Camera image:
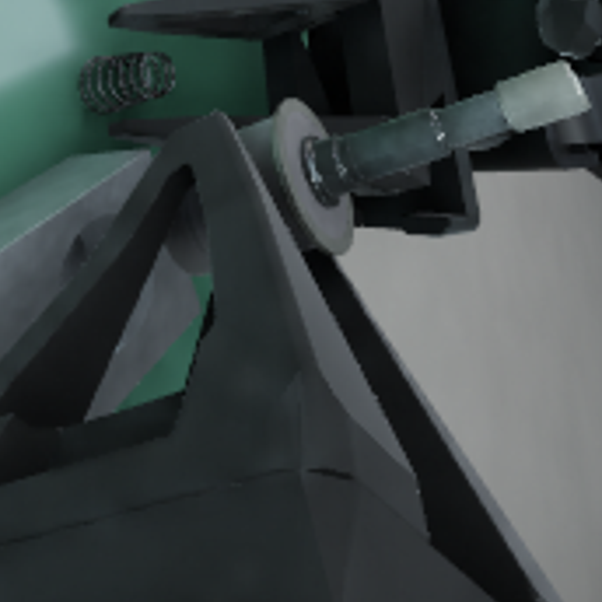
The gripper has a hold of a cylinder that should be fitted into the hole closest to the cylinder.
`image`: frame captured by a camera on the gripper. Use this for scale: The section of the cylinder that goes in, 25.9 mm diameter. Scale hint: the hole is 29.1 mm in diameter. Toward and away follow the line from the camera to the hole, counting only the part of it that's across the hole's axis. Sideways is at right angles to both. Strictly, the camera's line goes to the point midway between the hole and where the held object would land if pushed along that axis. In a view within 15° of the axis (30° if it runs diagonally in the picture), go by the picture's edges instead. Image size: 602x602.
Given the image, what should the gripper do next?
Swing the cylinder's back end 14° toward the bottom of the picture and 7° nearer to the camera, pivoting on its leading end. Shift the cylinder 14 mm toward the bottom of the picture. Then guide it straight in.

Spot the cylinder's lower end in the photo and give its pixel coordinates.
(188, 215)

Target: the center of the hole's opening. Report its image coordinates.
(110, 281)

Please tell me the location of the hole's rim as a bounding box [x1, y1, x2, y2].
[58, 213, 154, 356]

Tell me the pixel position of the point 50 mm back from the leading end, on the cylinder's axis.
(397, 144)

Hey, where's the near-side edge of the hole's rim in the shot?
(59, 282)

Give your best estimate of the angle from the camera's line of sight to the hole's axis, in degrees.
41°

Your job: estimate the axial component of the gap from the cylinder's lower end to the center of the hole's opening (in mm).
23 mm

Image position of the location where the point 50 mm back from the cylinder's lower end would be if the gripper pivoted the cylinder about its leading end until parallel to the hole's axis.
(400, 213)

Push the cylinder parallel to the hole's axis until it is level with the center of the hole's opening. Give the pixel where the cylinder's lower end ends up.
(118, 215)
